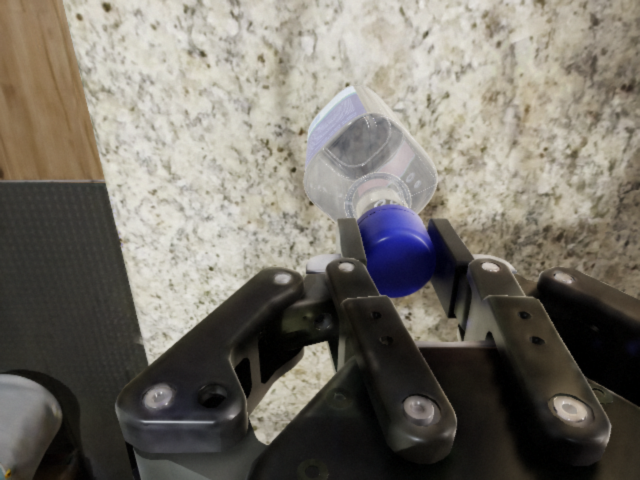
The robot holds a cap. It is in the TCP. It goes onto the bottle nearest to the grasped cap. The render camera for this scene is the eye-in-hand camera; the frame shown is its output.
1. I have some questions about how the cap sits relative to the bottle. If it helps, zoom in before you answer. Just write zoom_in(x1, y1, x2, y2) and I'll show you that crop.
zoom_in(320, 160, 460, 300)
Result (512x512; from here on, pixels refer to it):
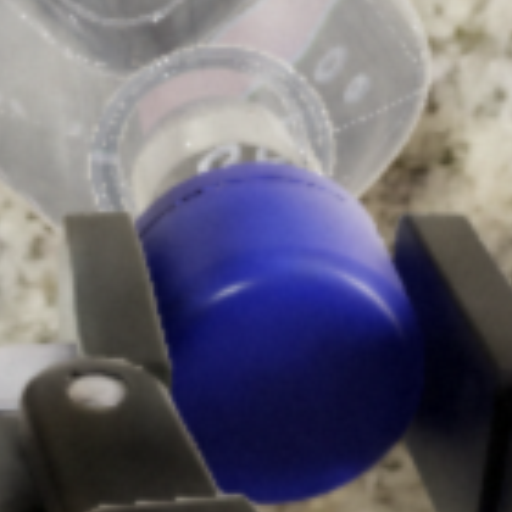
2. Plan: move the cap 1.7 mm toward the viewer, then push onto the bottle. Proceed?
No. That move goes the wrong way. Swing the cap's tail end 3 degrees toward the viewer, pivoting on its leading end. Shift the cap 1.7 mm away from the viewer. Then slide it straight on.
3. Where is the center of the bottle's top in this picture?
[232, 227]
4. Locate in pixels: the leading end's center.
[247, 286]
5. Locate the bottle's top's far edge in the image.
[260, 314]
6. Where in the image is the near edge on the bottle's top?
[202, 134]
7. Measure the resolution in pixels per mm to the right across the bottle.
8.3
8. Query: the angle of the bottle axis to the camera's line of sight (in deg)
26
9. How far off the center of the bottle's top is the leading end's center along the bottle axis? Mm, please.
18.9 mm
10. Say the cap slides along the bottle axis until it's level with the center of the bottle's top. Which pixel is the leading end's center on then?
[224, 216]
